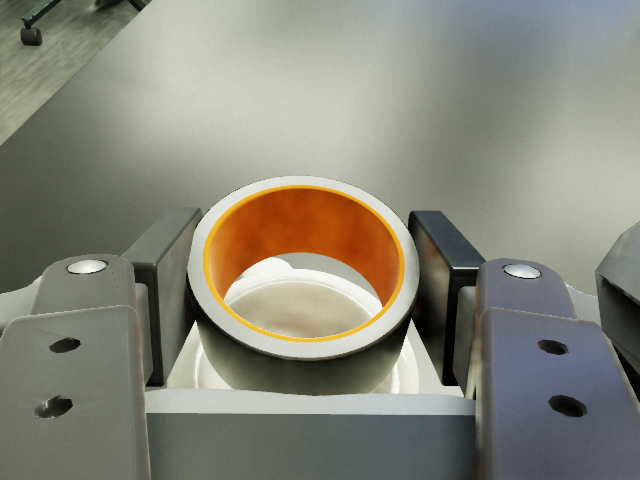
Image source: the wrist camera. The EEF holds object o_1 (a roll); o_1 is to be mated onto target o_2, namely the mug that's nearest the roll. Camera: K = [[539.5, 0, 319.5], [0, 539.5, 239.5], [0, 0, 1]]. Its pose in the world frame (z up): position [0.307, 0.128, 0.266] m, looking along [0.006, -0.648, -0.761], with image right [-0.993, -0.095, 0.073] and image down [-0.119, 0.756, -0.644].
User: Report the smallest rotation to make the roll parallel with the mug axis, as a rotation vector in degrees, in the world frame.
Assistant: [0, 0, 0]

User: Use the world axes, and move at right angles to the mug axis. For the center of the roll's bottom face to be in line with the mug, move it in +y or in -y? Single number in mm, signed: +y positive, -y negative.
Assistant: 7.2

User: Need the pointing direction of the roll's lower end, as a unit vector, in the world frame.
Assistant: [0.00, 0.00, -1.00]

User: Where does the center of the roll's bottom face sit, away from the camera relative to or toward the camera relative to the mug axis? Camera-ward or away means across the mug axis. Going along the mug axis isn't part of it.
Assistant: away

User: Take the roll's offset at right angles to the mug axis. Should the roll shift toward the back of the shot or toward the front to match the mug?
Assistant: Toward the front

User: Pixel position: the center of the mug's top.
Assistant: [295, 363]

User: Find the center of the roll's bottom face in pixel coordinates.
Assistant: [302, 316]

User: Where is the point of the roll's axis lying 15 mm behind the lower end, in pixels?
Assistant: [306, 278]

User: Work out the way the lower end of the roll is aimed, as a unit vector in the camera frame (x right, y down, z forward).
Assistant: [-0.08, 0.65, 0.76]

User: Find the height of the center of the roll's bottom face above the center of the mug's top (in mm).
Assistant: 9.2 mm

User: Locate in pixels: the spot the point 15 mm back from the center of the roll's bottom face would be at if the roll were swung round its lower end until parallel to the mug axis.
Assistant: [306, 278]

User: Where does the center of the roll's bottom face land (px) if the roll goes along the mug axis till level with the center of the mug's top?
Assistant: [301, 337]
